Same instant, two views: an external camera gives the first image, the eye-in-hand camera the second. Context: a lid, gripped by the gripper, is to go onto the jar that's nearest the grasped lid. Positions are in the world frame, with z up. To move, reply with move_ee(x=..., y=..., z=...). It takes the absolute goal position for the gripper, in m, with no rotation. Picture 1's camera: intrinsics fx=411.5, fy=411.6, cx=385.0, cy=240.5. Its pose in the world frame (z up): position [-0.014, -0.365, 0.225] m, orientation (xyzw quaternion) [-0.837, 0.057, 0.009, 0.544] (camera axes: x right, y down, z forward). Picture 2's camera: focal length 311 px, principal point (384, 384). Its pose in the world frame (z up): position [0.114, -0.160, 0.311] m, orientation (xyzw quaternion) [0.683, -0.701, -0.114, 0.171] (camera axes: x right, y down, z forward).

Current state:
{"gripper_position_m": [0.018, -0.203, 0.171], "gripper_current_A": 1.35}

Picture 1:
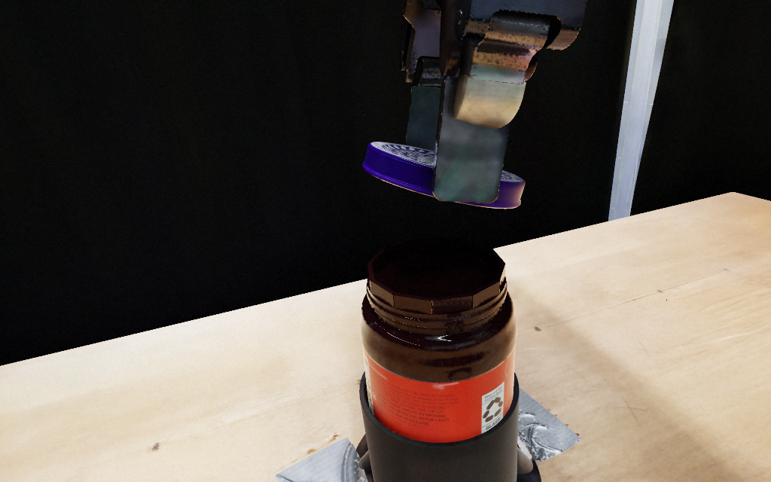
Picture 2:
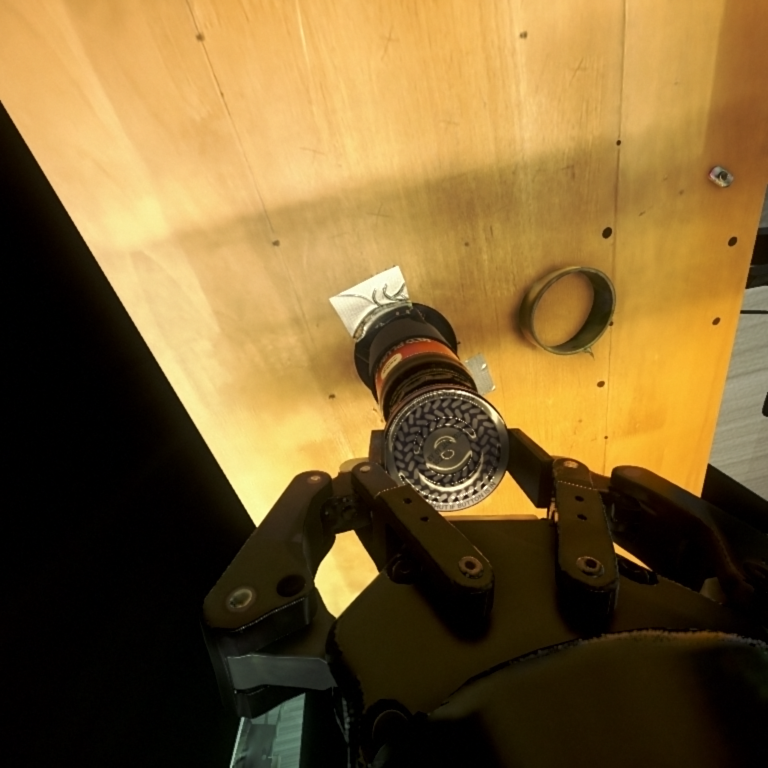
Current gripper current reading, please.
1.35 A
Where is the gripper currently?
[0.018, -0.203, 0.171]
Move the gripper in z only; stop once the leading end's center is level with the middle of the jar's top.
move_ee(x=0.018, y=-0.203, z=0.137)
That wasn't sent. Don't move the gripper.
move_ee(x=0.018, y=-0.203, z=0.171)
